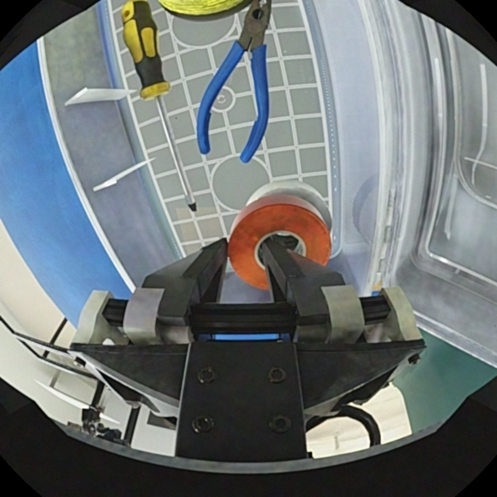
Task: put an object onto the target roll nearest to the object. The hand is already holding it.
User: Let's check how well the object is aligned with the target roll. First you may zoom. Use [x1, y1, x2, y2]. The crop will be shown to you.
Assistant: [190, 150, 370, 330]
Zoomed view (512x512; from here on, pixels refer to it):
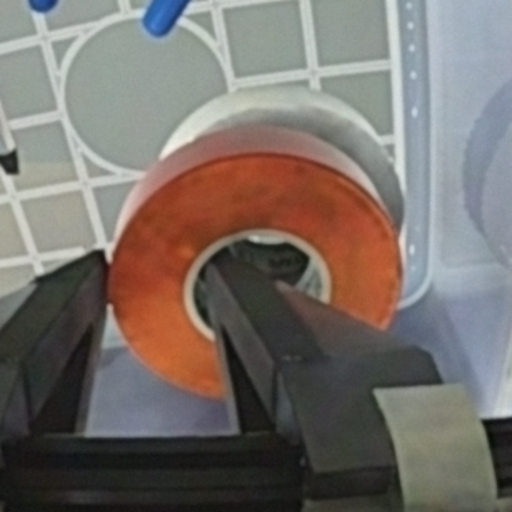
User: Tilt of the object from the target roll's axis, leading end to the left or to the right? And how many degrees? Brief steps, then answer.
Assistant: Leading end at (252, 254)
10 mm back along its center line: (255, 274)
If it were straight, that would be at (255, 275)
The difference has a component of 0.4 px to the right
At about 3.91 px/mm, that's 0.4 / 3.91 = 0.1 mm
Its tail end leans asin(0.1 / 10) = 1° that way, so its leading end points to the left
Answer: 1° left
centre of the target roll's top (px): (279, 227)
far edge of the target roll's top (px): (293, 327)
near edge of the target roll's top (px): (259, 103)
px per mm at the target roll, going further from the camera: 3.0
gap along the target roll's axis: 11.3 mm
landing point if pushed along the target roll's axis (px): (250, 232)
